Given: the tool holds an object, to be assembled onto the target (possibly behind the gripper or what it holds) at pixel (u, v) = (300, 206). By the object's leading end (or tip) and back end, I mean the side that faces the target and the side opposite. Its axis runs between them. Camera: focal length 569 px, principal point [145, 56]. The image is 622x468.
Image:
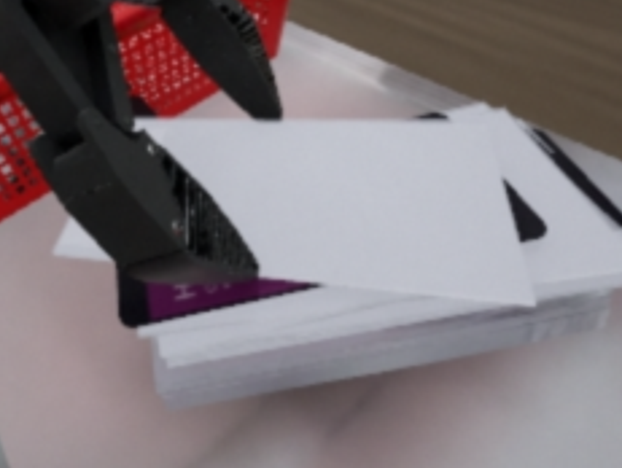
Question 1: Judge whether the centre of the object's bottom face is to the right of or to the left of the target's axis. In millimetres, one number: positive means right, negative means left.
-11.2

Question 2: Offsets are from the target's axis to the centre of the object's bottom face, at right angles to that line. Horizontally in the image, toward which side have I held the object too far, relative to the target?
The left.

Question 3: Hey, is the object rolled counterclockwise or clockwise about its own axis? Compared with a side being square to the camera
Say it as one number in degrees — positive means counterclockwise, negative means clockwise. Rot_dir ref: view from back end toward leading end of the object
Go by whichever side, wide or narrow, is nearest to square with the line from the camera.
-13

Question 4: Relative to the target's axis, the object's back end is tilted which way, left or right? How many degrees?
left, 1°

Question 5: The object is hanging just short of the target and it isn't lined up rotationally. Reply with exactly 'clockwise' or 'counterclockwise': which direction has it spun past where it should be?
clockwise

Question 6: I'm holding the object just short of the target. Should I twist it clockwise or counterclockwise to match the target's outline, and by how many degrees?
Counterclockwise, 22 degrees.

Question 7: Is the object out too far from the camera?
Yes

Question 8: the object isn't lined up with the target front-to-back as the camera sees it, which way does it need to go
forward, toward the camera

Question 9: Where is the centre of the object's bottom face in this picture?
[271, 188]

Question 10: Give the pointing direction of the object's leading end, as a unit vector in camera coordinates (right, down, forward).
[0.23, 0.82, 0.52]

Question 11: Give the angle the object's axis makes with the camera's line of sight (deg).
44°

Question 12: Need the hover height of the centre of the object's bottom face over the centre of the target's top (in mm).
3.1 mm

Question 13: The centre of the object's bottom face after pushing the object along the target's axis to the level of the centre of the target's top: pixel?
[272, 193]
